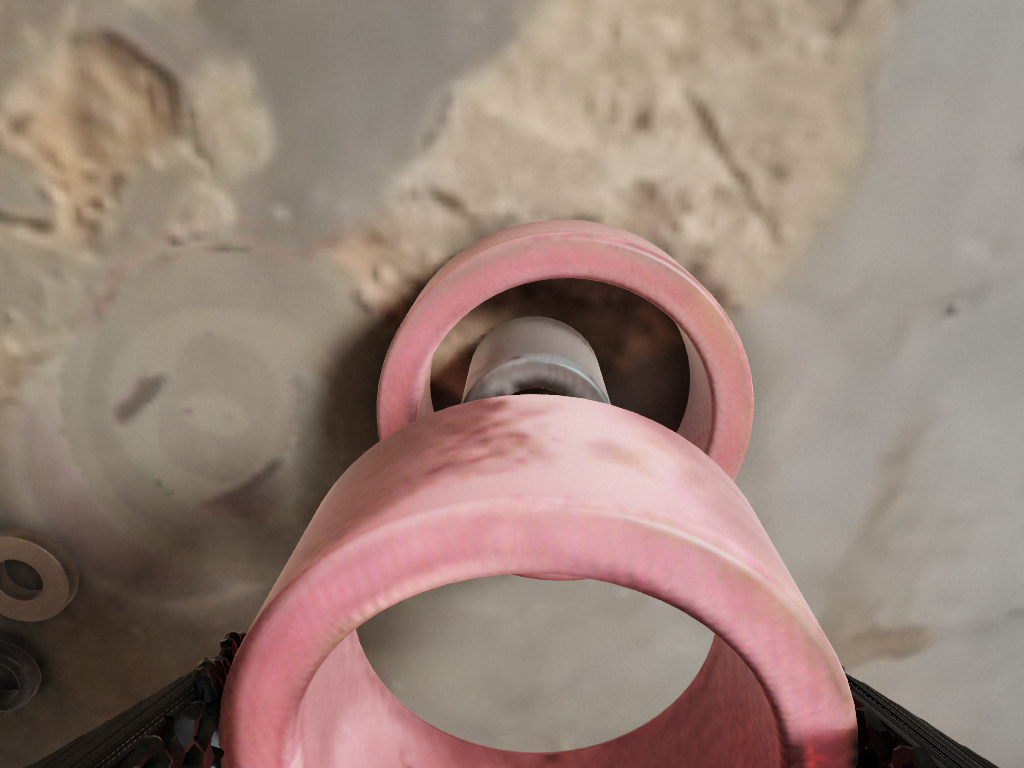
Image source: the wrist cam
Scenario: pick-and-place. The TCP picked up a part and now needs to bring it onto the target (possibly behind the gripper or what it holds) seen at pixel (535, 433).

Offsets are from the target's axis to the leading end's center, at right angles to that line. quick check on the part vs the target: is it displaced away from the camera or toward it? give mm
away from the camera, 16.3 mm

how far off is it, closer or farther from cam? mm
farther, 16.3 mm

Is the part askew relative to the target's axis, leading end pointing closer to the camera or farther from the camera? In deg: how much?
Farther, 1°
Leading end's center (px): (533, 612)
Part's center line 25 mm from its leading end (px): (533, 753)
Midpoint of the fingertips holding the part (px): (533, 685)
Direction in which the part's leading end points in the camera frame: [0.03, -0.34, 0.94]
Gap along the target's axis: 28.1 mm
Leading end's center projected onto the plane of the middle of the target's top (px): (532, 512)
